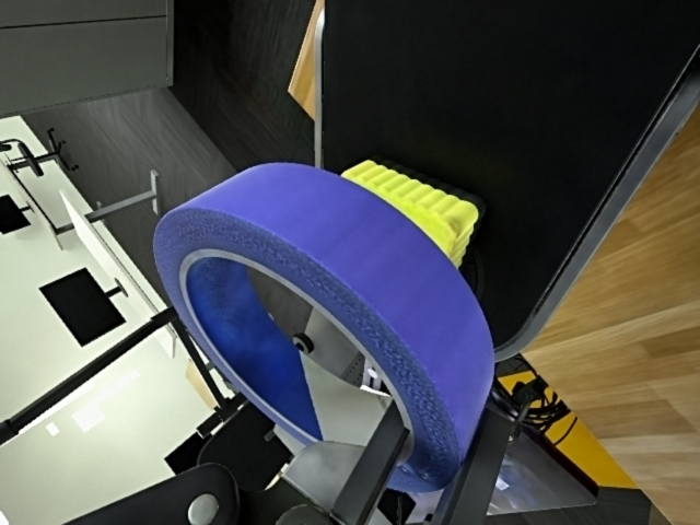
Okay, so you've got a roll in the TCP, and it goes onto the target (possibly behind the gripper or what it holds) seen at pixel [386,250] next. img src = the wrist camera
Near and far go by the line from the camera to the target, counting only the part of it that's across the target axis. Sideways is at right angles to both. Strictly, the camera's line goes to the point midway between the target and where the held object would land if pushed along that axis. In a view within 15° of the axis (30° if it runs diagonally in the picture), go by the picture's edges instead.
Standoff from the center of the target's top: 36 mm
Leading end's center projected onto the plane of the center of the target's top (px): (395, 260)
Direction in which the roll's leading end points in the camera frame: [0.54, -0.56, 0.63]
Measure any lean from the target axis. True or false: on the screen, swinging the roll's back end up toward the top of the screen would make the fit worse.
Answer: False
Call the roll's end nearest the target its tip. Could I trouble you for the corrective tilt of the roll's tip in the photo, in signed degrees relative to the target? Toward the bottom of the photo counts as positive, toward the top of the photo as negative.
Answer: +7.8°
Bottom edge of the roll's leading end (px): (441, 422)
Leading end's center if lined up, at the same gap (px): (321, 300)
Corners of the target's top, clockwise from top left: (339, 168), (462, 224), (429, 326), (335, 266)
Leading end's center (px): (331, 313)
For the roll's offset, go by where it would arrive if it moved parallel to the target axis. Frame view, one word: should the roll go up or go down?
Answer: up
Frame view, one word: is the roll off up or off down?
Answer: down
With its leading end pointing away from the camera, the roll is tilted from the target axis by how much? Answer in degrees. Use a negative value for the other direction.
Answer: 2.5
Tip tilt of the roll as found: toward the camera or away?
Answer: As found, the tip is tilted 2.5° away from the camera.
